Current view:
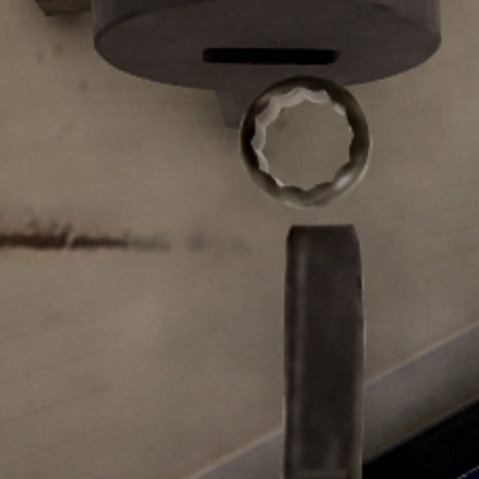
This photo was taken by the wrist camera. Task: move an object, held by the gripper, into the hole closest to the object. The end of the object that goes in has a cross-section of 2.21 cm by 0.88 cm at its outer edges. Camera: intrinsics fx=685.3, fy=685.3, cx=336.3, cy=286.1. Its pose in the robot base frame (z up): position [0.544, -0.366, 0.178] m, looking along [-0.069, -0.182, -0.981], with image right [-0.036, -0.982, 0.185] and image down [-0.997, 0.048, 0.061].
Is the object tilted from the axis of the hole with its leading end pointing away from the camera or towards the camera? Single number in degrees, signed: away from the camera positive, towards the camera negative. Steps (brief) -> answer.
Leading end at [307, 78]
50 mm back along its center line: [300, 371]
If it were straight, that would be at [318, 369]
The difference has a component of 1.0 px towards the camera
At about 1.09 px/mm, that's 1.0 / 1.09 = 0.9 mm
Its rear end leans asin(0.9 / 50) = 1° that way, so its leading end points away from the camera
Answer: 1
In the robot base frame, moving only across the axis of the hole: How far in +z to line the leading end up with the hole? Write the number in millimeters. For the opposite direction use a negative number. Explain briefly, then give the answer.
Move right ≈ -5.9 mm, along [0.00, -0.99, 0.13]
Move away from the camera ≈ 4.5 mm, along [0.00, -0.13, -0.99]
z: -5.9 × 0.13 + 4.5 × -0.99 = -5.2 mm
Answer: -5.2
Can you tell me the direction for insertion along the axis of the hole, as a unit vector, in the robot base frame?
[1.00, 0.00, 0.00]
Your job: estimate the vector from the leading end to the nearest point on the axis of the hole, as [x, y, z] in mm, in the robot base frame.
[0.0, 5.3, -5.2]
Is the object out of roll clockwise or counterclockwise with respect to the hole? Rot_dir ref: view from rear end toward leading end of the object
counterclockwise
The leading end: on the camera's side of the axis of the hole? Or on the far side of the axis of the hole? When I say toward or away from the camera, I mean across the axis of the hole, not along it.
camera's side
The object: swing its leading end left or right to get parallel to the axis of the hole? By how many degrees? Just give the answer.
left, 4°
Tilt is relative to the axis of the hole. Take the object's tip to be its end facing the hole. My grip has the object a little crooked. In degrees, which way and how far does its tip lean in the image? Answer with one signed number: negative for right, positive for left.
-4°
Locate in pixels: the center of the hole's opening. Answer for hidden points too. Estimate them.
[271, 56]
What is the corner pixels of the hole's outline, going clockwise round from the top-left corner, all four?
[202, 47], [343, 49], [332, 65], [202, 63]
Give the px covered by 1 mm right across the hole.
5.7
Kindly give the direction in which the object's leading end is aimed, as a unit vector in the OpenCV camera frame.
[0.03, -1.00, -0.05]
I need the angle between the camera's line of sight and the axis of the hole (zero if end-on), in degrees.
75°
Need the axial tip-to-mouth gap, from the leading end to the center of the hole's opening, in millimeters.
4.8 mm
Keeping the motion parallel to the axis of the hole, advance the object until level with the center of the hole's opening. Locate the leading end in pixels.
[306, 48]
